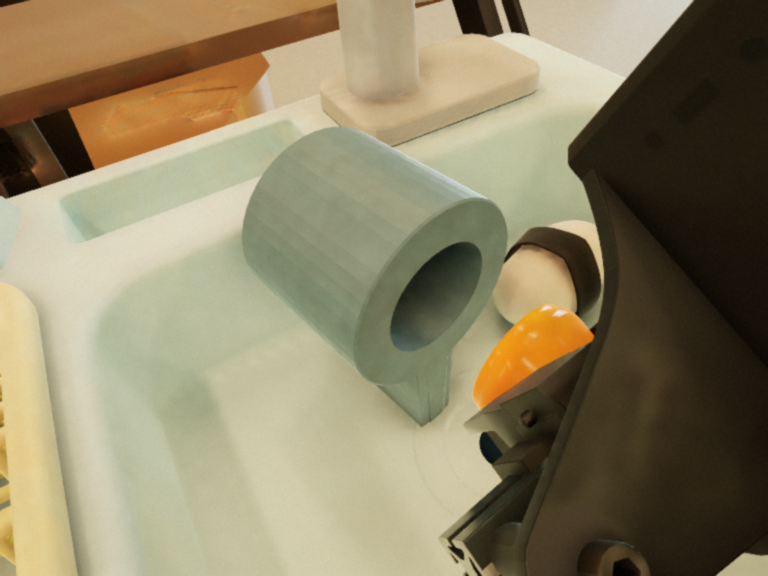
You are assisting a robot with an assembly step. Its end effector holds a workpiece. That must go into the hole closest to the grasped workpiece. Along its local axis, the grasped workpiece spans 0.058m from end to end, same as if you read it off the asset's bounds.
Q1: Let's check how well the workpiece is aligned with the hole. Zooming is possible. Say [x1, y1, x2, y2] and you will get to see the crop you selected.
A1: [340, 160, 630, 450]
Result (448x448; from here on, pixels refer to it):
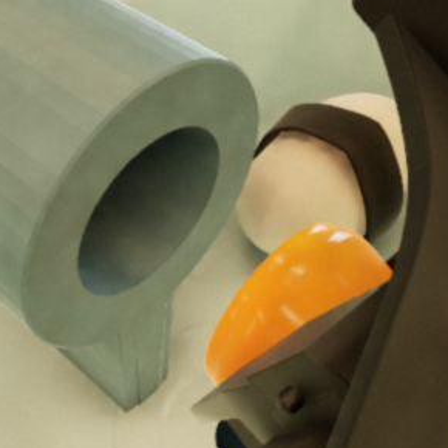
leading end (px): [263, 295]
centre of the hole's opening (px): [152, 213]
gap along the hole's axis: 25.2 mm
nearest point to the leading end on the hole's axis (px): [267, 296]
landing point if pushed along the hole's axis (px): [147, 212]
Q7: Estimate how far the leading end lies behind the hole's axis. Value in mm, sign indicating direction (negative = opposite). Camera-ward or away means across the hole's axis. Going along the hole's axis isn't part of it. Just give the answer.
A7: -1.5
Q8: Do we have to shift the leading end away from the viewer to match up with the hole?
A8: yes
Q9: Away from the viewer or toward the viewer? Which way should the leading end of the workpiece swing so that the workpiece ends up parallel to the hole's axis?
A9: away
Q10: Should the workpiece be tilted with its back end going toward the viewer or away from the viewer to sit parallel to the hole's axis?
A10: toward
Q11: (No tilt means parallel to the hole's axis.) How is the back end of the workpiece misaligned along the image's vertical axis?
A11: Tilted down
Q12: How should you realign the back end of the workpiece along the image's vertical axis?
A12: Tilt it up
